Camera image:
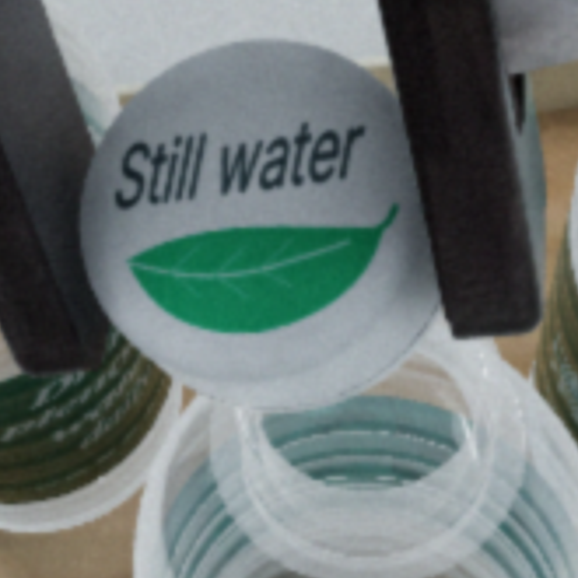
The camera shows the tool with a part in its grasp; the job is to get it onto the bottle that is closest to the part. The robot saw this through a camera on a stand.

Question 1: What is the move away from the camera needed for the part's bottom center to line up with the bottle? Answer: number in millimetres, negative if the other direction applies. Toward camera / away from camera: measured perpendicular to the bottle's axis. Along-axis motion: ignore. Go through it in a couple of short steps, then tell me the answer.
Bottom at (284, 244), bottle at (365, 383)
Gap along the axis ≈ 8.2 mm
Pushed straight on, it lands at (287, 277)
Its miss has a component of 110.2 px further from the camera
Scale that way ≈ 9.49 px/mm
Offset = 110.2 / 9.49 = 11.6 mm
Final answer: -11.6
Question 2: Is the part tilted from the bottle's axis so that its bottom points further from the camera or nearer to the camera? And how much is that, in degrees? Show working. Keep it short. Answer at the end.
Bottom at (284, 244)
10 mm back along its center line: (260, 221)
If it were straight, that would be at (280, 201)
The difference has a component of 17.5 px nearer to the camera
At about 10.03 px/mm, that's 17.5 / 10.03 = 1.7 mm
Its upper end leans asin(1.7 / 10) = 10° that way, so its bottom points further from the camera
Final answer: Further, 10 degrees
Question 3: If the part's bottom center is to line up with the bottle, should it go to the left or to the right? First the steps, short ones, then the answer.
Bottom at (284, 244), bottle at (365, 383)
Gap along the axis ≈ 8.2 mm
Pushed straight on, it lands at (287, 277)
Its miss has a component of 73.1 px to the left
Scale that way ≈ 10.5 px/mm
Offset = 73.1 / 10.5 = 7.0 mm
Final answer: Right
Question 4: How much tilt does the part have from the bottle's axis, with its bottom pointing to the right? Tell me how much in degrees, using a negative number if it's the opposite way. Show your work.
Bottom at (284, 244)
10 mm back along its center line: (260, 221)
If it were straight, that would be at (280, 201)
The difference has a component of 20.9 px to the left
At about 11.28 px/mm, that's 20.9 / 11.28 = 1.9 mm
Its upper end leans asin(1.9 / 10) = 11° that way, so its bottom points to the right
Final answer: 11
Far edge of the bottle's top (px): (359, 261)
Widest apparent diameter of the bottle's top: 273 px
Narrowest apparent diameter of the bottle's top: 247 px
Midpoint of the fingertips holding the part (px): (278, 286)
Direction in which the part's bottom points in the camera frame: [0.43, 0.13, 0.89]
